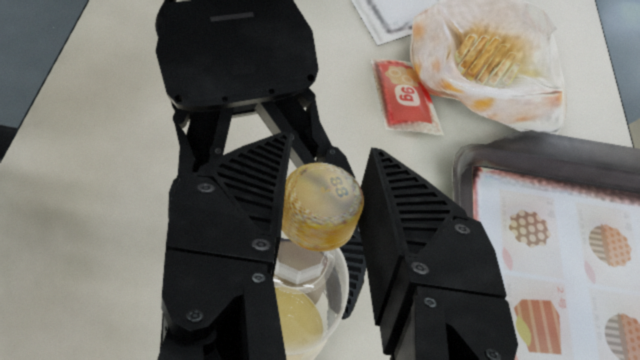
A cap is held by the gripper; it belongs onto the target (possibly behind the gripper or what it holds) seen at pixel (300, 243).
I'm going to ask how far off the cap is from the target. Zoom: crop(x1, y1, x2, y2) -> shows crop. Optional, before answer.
crop(260, 150, 410, 300)
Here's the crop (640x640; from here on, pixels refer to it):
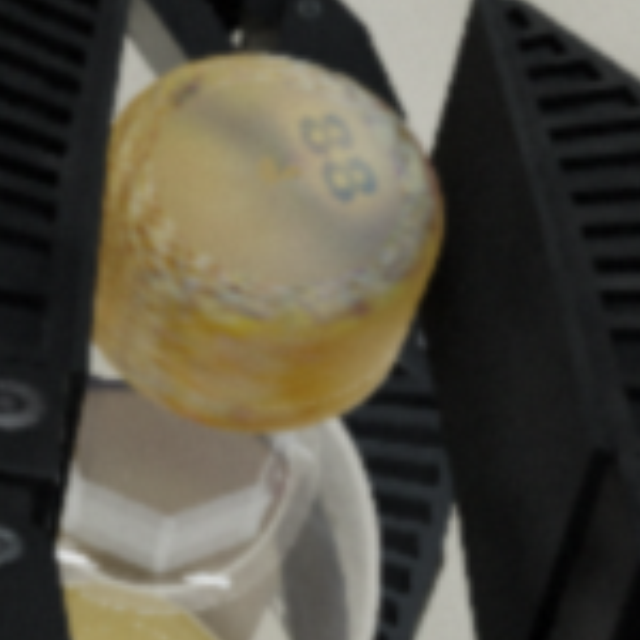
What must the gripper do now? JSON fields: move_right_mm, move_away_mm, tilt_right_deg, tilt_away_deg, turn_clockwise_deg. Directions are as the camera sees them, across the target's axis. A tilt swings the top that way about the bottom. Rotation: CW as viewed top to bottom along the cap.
{"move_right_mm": -3.9, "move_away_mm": -9.5, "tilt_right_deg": -3, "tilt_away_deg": -12, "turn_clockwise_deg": 0}
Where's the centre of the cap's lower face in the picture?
(241, 290)
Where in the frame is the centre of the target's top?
(172, 397)
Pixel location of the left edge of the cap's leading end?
(77, 247)
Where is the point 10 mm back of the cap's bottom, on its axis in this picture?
(262, 225)
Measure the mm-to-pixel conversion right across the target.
10.9
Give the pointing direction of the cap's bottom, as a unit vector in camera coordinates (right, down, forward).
[-0.19, 0.63, 0.75]
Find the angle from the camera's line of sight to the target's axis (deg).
21
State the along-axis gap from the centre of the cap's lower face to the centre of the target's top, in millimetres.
5.5
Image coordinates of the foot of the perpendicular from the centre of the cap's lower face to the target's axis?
(176, 375)
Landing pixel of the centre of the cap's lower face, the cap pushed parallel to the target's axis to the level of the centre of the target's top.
(234, 314)
